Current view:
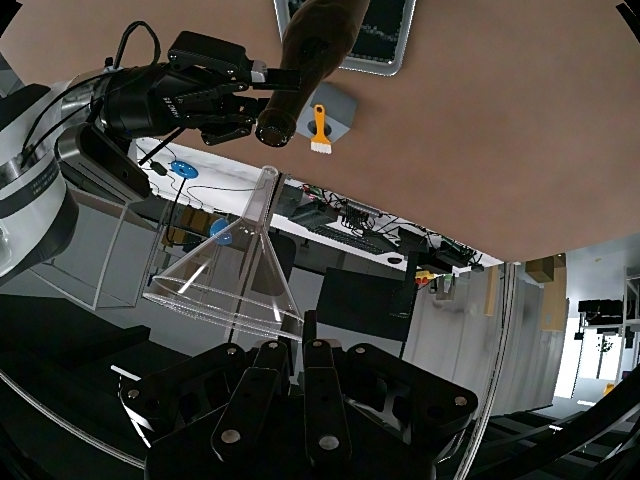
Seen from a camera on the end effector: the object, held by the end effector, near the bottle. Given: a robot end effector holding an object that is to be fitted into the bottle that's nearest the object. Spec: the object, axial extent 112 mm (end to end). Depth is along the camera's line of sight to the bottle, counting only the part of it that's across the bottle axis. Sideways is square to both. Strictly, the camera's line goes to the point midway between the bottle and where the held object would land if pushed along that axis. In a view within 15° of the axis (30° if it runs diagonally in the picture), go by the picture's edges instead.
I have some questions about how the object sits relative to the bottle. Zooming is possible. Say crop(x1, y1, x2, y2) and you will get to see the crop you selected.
crop(220, 120, 340, 240)
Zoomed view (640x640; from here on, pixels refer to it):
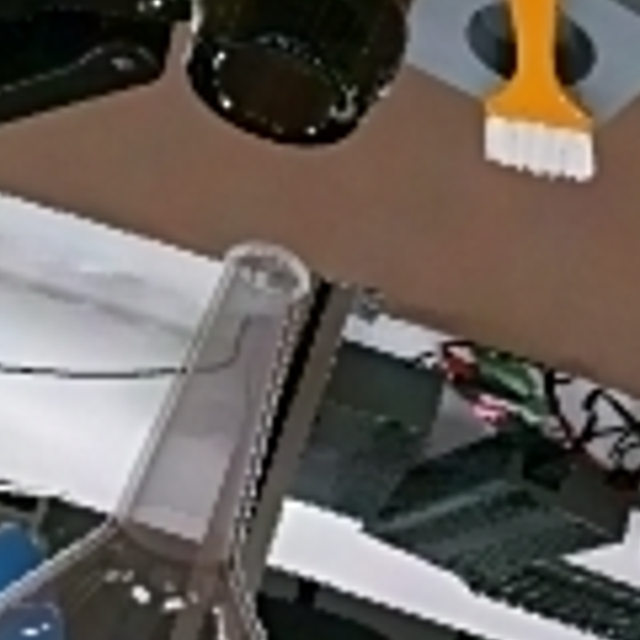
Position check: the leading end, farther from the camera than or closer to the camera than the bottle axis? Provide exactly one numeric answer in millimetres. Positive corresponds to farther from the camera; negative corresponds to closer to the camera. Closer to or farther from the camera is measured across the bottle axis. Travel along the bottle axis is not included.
-6
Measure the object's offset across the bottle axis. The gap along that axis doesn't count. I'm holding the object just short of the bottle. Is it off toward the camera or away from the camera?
It's off toward the camera.
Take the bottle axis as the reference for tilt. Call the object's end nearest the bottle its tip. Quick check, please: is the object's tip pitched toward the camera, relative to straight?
No
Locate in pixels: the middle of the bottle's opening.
[273, 92]
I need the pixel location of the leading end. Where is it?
[268, 268]
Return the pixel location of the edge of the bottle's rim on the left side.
[211, 69]
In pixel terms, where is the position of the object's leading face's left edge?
[226, 253]
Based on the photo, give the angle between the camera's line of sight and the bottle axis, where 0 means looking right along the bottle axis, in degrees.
57
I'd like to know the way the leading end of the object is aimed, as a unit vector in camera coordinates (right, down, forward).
[0.18, -0.89, 0.41]
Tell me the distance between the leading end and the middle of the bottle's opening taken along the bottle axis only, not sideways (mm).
31
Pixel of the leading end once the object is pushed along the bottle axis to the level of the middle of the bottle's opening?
[336, 95]
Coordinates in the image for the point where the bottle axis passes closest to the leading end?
[202, 263]
